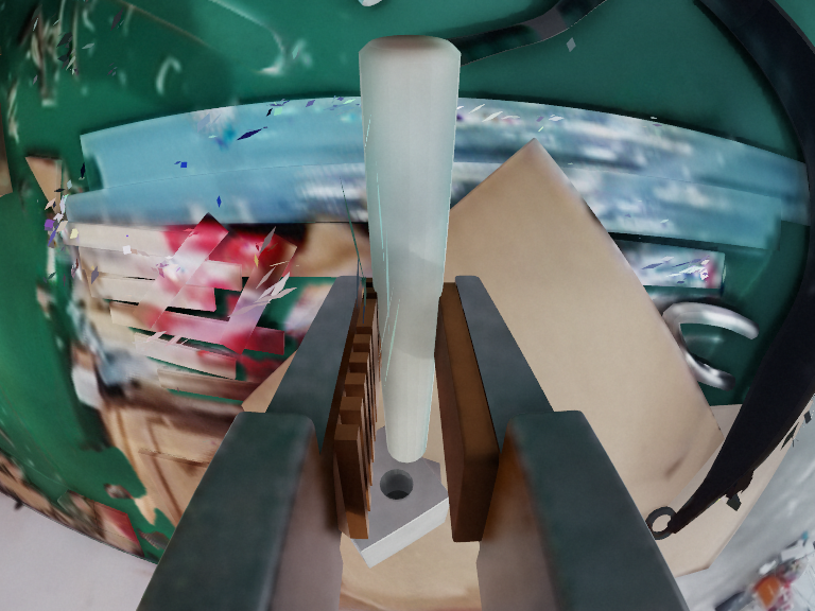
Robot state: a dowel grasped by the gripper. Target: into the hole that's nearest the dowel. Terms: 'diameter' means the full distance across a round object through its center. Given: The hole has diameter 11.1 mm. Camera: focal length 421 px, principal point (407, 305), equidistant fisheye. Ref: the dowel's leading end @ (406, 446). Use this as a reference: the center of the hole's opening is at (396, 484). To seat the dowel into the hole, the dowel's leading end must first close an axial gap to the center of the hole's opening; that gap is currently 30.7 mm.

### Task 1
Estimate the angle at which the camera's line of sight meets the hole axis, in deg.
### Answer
21

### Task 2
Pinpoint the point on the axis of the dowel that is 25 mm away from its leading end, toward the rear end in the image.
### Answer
(407, 402)

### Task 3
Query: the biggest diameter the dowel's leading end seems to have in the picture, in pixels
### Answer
39

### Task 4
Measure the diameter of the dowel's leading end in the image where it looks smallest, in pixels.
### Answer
35

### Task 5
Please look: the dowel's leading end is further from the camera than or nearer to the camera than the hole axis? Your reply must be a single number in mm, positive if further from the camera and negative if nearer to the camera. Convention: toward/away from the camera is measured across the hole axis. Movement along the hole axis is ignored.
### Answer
-1

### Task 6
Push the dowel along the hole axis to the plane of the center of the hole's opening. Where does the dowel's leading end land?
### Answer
(407, 485)

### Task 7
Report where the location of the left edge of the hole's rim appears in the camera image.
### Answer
(379, 484)

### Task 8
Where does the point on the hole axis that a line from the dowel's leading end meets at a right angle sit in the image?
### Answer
(393, 444)

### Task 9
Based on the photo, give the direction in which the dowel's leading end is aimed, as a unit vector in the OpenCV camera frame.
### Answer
[0.00, 0.67, 0.74]

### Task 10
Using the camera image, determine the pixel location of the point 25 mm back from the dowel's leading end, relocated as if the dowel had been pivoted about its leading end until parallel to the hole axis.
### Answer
(406, 397)

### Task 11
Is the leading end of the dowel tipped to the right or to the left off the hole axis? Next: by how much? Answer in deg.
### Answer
0°

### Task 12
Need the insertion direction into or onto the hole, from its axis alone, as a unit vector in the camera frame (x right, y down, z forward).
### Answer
[0.00, 0.71, 0.71]

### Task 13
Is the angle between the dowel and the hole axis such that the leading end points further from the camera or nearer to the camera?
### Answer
further

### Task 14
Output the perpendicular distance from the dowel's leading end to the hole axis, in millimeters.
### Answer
4

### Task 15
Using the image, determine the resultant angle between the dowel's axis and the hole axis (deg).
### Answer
3
